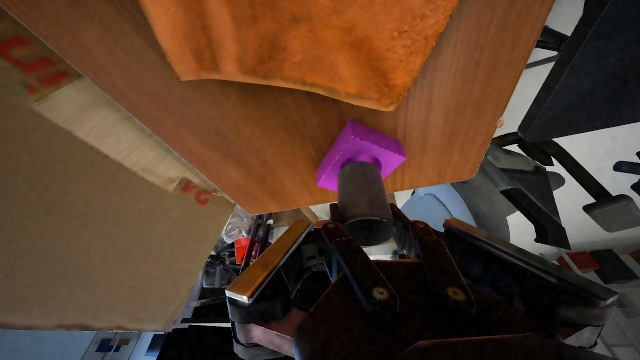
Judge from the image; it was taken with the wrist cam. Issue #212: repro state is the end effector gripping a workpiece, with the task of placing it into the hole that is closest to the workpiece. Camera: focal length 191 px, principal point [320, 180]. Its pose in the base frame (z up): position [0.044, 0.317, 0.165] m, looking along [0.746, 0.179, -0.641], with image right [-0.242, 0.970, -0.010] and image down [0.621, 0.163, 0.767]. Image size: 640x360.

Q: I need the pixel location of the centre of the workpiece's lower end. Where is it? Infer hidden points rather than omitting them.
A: [358, 177]

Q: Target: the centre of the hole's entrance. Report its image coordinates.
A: [360, 169]

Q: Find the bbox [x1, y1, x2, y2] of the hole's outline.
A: [339, 154, 381, 182]

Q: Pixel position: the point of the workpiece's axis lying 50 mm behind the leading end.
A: [364, 220]

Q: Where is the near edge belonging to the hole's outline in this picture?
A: [357, 154]

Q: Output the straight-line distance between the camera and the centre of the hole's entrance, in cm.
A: 20.7 cm

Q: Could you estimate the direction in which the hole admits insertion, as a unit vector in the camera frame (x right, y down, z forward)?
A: [0.01, -0.77, 0.64]

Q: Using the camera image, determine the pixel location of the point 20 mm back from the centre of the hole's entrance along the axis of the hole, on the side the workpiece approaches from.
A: [362, 184]

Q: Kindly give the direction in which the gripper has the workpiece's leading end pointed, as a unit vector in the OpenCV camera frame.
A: [0.05, -0.71, 0.70]

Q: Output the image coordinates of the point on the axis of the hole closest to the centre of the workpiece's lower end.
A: [362, 180]

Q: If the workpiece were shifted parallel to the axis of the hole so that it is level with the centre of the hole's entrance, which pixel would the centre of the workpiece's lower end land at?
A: [357, 167]

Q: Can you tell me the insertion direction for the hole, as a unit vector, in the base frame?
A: [0.00, 0.00, -1.00]

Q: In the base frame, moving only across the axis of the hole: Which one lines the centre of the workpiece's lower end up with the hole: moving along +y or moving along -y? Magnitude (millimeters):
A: +y, 5.0 mm

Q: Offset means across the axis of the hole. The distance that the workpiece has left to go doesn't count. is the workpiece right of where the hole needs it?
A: no

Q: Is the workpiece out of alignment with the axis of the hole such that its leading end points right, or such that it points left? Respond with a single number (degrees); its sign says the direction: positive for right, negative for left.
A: 1

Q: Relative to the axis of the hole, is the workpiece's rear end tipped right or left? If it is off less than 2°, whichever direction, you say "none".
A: none

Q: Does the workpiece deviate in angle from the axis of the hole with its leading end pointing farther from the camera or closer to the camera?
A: farther

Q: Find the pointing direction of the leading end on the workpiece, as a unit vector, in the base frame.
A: [0.07, 0.06, -1.00]

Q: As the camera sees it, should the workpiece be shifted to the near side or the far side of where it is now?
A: the far side

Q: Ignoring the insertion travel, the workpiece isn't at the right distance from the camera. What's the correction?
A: Move it farther from the camera.
